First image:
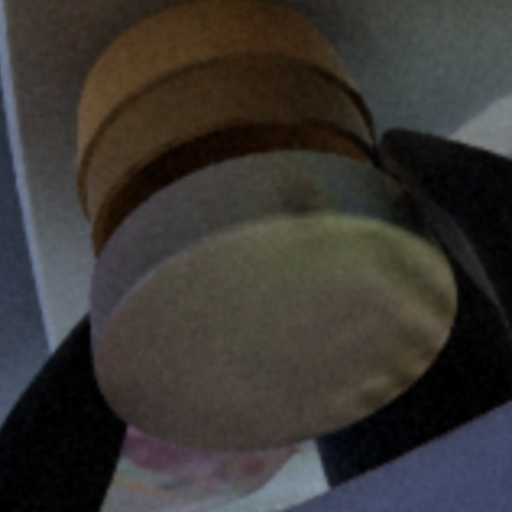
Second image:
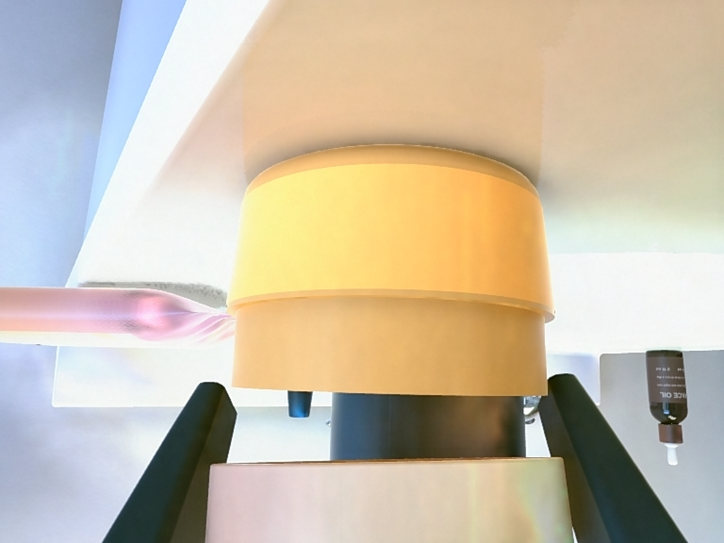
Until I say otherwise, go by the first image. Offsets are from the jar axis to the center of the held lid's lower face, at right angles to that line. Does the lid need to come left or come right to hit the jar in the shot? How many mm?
Left, 0.7 mm
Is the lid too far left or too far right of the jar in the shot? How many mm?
Right, 0.7 mm
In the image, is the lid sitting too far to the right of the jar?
Yes
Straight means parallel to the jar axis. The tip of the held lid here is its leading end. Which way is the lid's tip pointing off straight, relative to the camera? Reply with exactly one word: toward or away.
away
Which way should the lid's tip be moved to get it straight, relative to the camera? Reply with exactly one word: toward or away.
toward
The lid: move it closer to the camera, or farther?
Closer
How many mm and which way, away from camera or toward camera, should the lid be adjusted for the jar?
2.8 mm toward the camera.
